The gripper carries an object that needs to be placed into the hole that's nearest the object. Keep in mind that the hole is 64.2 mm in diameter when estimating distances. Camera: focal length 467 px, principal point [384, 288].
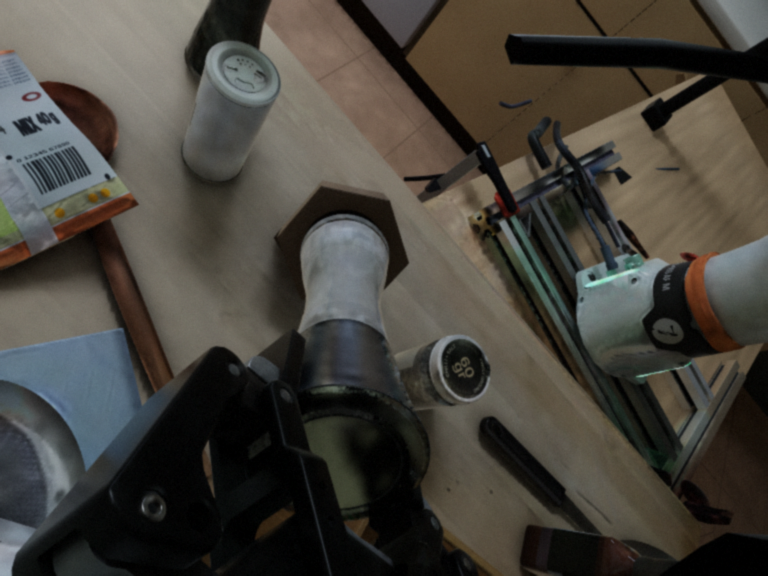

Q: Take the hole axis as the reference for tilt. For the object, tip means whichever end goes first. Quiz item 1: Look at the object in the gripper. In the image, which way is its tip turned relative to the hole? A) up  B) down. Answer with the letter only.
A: A
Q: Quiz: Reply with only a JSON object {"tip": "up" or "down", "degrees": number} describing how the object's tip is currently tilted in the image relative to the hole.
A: {"tip": "up", "degrees": 8}
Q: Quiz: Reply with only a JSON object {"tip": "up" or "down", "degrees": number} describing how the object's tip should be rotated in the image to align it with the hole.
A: {"tip": "down", "degrees": 8}
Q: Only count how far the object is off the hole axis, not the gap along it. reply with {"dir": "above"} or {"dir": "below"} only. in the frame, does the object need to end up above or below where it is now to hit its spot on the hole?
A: {"dir": "below"}
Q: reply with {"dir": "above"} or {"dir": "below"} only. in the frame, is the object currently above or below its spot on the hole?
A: {"dir": "above"}
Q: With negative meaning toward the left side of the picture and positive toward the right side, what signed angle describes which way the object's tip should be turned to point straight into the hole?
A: -3°
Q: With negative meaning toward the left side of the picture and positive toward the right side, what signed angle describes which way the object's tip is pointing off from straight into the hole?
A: +3°
